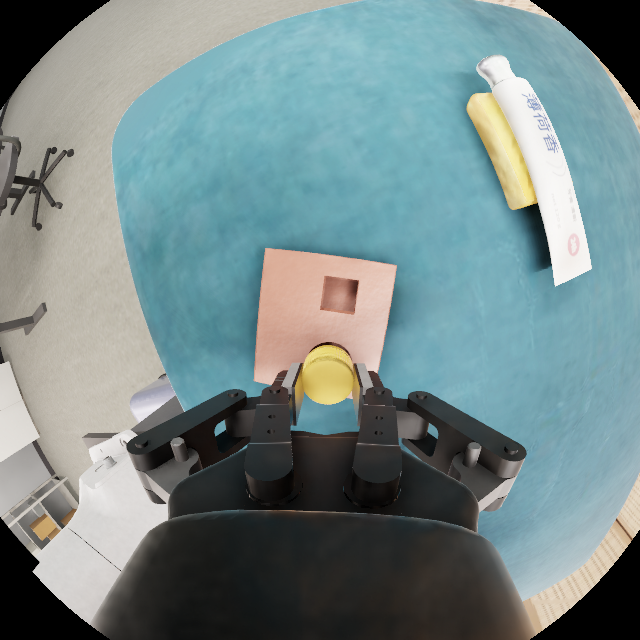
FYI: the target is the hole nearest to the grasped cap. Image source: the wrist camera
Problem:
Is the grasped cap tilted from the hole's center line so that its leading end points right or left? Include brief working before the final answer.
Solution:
Leading end at [328, 368]
20 mm back along its center line: [327, 382]
If it were straight, that would be at [325, 381]
The difference has a component of 2.7 px right
At about 1.81 px/mm, that's 2.7 / 1.81 = 1.5 mm
Its back end leans asin(1.5 / 20) = 4° that way, so its leading end points left
=> left

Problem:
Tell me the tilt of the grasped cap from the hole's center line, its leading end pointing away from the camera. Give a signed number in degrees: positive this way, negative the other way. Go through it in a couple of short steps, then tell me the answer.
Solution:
Leading end at [328, 368]
20 mm back along its center line: [327, 382]
If it were straight, that would be at [325, 381]
The difference has a component of 0.5 px farther from the camera
At about 1.64 px/mm, that's 0.5 / 1.64 = 0.3 mm
Its back end leans asin(0.3 / 20) = 1° that way, so its leading end points closer to the camera
=> -1

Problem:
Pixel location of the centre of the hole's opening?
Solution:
[329, 364]

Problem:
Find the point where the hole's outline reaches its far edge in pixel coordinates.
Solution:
[324, 385]

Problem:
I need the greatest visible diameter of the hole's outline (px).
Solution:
47 px

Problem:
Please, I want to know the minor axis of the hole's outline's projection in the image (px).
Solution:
43 px

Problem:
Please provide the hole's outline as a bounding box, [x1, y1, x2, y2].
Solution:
[306, 342, 352, 385]

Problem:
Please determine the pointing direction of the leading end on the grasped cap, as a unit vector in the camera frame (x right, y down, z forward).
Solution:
[0.04, -0.21, 0.98]

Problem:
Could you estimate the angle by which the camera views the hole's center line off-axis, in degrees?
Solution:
20 degrees

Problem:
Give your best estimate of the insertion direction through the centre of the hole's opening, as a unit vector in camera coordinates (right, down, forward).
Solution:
[0.11, -0.18, 0.98]

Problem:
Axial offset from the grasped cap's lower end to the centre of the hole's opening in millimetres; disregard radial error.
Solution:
14.4 mm

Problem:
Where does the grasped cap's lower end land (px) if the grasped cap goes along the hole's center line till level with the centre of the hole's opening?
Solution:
[329, 360]

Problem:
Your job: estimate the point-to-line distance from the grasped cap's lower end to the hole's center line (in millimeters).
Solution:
2.6 mm
